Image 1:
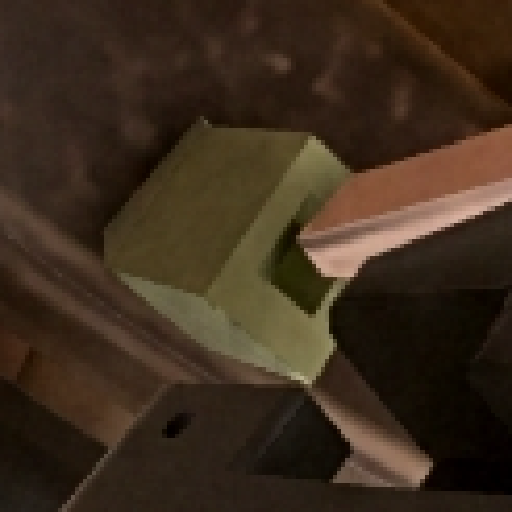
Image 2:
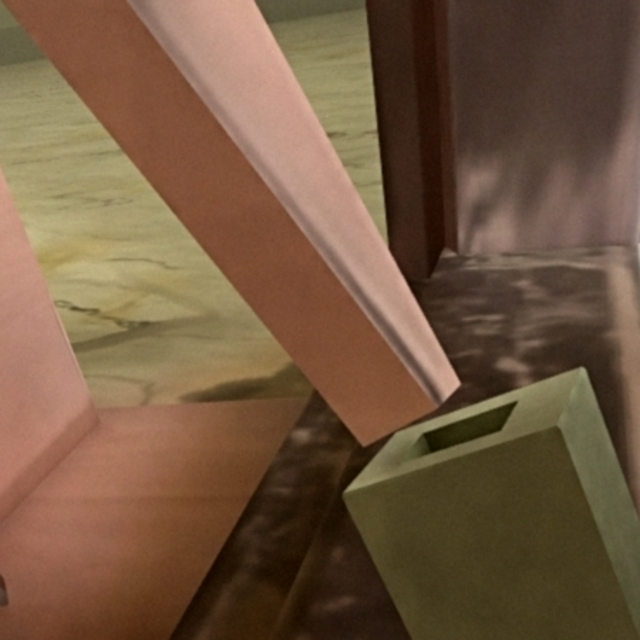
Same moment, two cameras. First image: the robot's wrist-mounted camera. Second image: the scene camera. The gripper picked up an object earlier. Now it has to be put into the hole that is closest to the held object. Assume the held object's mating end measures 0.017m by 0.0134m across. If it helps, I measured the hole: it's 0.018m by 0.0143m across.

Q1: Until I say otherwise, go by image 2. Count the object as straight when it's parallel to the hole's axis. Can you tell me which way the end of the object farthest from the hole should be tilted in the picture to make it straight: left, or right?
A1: Right
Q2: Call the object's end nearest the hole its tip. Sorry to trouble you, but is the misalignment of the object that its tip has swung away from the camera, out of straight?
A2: No
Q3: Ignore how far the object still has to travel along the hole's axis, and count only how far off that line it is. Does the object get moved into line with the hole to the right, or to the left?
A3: right
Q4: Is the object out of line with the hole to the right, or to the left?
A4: left
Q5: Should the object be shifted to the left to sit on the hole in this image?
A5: No
